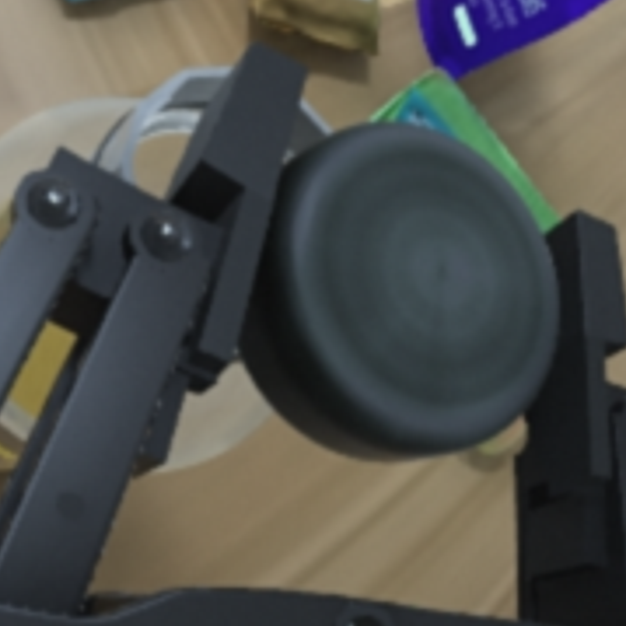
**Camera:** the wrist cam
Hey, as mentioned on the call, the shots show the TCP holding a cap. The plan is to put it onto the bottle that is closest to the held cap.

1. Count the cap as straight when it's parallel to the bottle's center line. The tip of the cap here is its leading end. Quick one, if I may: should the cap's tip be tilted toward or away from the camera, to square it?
Toward
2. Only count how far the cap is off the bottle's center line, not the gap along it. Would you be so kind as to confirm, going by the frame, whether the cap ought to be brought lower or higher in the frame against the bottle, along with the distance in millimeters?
Higher, 22 mm
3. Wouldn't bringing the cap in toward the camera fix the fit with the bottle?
Yes
